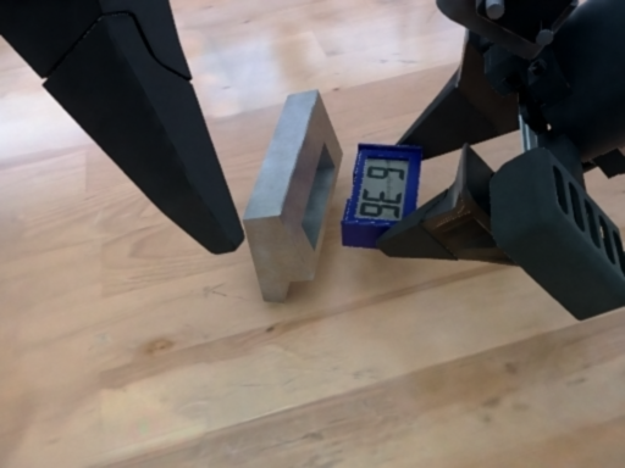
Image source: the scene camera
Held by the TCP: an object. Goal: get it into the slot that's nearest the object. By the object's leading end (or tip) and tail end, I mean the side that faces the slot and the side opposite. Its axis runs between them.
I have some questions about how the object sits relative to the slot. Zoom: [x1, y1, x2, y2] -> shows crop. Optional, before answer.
[190, 30, 430, 270]
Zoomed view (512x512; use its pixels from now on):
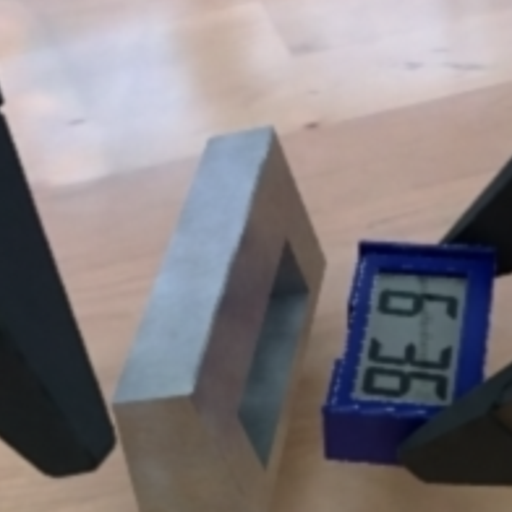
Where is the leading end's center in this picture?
[341, 344]
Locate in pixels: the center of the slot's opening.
[276, 348]
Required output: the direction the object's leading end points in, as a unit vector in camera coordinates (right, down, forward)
[-0.98, -0.08, 0.18]
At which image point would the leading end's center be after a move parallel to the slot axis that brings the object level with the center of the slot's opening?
[279, 352]
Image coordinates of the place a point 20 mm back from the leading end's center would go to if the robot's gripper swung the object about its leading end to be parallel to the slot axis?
[422, 334]
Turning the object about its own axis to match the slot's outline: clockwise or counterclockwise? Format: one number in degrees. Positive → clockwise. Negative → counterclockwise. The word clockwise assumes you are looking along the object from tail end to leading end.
-1
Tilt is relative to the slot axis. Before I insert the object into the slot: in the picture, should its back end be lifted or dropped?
Lifted
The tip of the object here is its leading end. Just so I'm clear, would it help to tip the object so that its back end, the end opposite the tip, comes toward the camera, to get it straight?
Yes
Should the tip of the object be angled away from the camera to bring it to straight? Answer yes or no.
yes
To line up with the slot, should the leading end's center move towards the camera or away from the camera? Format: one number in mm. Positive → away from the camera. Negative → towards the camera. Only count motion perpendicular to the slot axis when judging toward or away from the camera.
-1.5
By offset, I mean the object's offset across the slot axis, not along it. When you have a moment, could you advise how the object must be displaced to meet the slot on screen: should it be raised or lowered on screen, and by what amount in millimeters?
Raised, 1.0 mm
